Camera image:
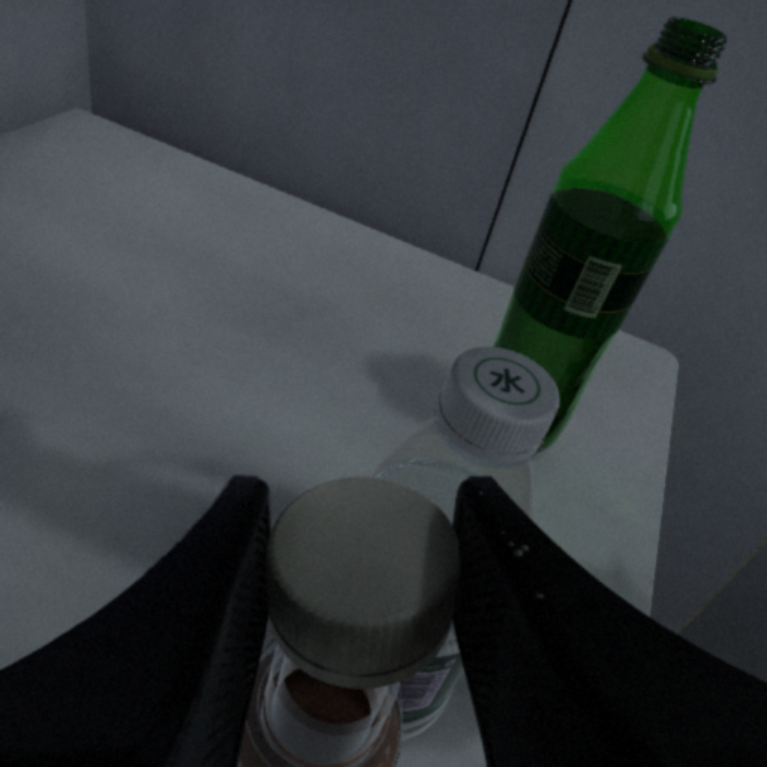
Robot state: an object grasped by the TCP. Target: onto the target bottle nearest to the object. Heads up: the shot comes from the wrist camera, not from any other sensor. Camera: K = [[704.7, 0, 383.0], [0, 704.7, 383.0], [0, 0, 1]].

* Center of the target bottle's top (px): [337, 668]
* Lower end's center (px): [361, 602]
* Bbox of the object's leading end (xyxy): [269, 532, 452, 688]
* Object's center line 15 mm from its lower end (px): [364, 544]
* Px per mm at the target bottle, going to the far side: 4.9
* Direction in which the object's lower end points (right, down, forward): [-0.05, 0.80, 0.60]
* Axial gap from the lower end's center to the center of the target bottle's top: 24 mm
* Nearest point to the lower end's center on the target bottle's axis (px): [360, 603]
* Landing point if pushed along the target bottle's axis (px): [338, 667]
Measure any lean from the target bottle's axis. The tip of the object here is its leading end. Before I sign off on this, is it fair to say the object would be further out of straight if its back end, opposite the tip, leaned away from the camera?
Yes
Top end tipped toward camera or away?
away
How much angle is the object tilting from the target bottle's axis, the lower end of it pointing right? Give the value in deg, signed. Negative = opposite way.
10.1
